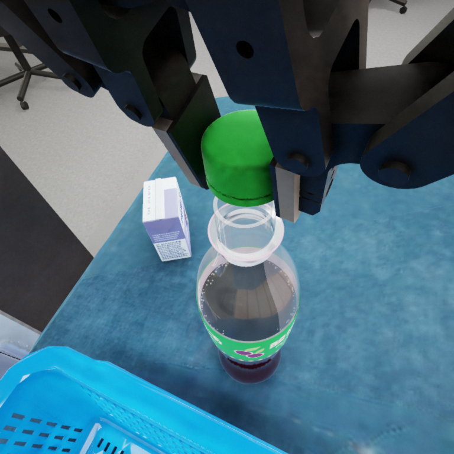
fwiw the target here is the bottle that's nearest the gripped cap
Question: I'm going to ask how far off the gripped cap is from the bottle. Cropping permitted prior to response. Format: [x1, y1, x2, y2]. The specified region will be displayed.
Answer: [160, 70, 340, 250]
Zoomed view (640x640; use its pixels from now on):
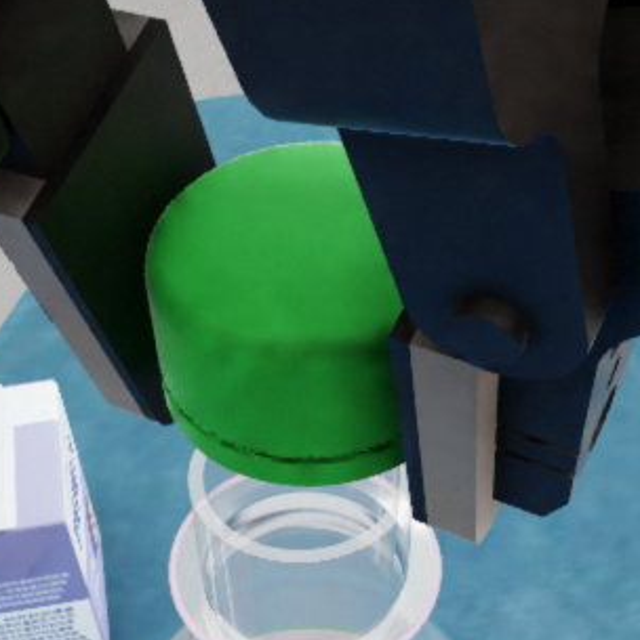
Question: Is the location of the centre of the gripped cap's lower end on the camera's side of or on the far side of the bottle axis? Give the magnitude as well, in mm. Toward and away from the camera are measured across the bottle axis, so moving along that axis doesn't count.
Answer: Far side, 2.9 mm
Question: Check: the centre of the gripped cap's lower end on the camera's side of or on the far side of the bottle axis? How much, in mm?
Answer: Far side, 2.9 mm
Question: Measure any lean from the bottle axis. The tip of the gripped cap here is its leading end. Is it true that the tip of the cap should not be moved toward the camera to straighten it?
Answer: No
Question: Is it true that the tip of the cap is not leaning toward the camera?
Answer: Yes
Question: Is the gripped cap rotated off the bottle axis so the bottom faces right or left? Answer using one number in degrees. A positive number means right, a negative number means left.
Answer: 1.0
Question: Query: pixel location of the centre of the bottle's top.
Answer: (301, 471)
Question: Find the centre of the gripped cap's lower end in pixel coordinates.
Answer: (313, 369)
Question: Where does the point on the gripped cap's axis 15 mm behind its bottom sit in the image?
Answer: (309, 251)
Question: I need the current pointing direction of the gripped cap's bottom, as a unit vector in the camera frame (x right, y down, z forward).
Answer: [0.09, 0.56, 0.82]
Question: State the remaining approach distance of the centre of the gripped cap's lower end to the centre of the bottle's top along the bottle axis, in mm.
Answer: 12.3 mm
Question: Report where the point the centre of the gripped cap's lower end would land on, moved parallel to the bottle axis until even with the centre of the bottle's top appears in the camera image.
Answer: (314, 451)
